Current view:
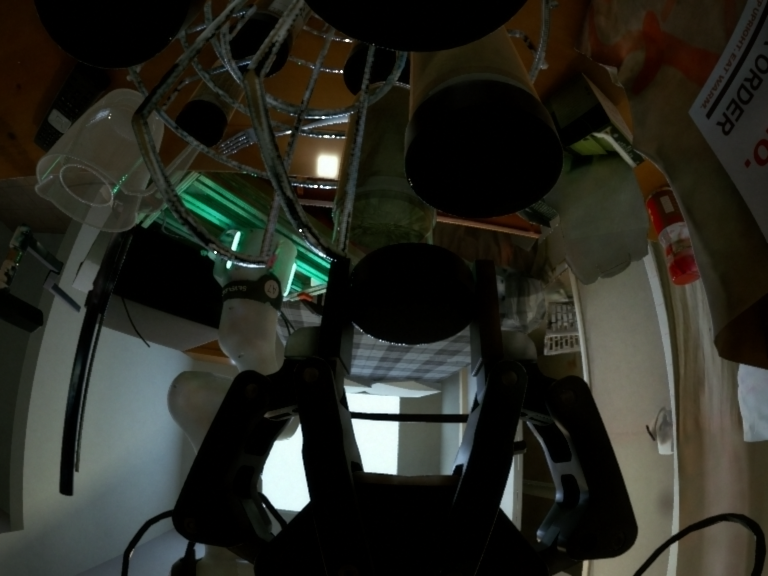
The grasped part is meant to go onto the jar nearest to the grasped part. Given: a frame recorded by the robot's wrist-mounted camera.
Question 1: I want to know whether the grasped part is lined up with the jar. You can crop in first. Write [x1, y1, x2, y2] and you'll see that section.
[320, 140, 550, 370]
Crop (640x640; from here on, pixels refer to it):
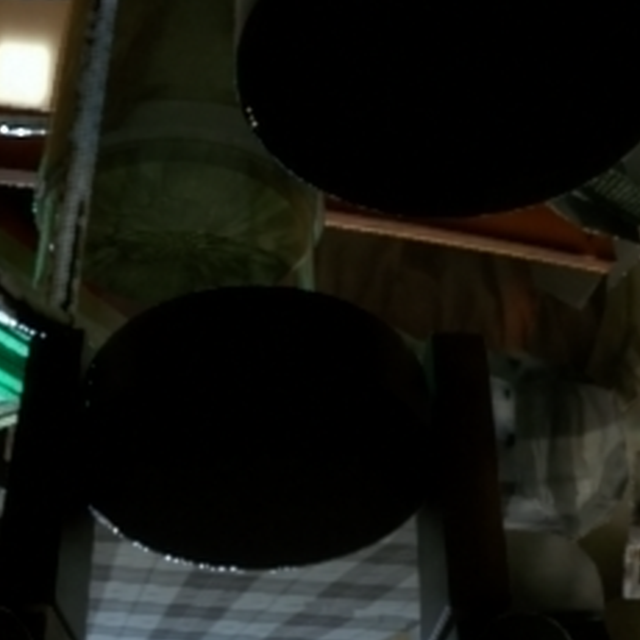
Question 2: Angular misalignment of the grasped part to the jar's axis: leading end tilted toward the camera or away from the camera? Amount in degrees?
Away, 14 deg
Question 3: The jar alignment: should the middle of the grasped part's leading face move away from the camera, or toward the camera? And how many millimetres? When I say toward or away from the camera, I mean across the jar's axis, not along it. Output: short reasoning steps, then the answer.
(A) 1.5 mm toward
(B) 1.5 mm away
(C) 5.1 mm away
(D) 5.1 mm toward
Leading end at [255, 407], jar at [177, 241]
Gap along the axis ≈ 26.9 mm
Pushed straight on, it lands at [256, 238]
Its miss has a component of 5.9 px toward the camera
Scale that way ≈ 3.92 px/mm
Offset = 5.9 / 3.92 = 1.5 mm
=> B
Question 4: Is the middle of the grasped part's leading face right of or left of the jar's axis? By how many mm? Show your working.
Leading end at [255, 407], jar at [177, 241]
Gap along the axis ≈ 26.9 mm
Pushed straight on, it lands at [256, 238]
Its miss has a component of 78.5 px right
Scale that way ≈ 6.92 px/mm
Offset = 78.5 / 6.92 = 11.3 mm
=> Right, 11.3 mm
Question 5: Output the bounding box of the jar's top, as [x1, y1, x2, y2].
[52, 161, 305, 306]
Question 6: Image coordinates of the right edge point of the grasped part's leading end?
[424, 413]
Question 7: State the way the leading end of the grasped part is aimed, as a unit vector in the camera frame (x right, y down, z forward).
[0.05, -0.78, 0.62]
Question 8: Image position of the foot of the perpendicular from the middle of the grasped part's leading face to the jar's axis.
[169, 409]
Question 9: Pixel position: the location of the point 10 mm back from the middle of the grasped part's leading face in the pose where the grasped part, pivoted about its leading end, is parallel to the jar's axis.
[254, 479]
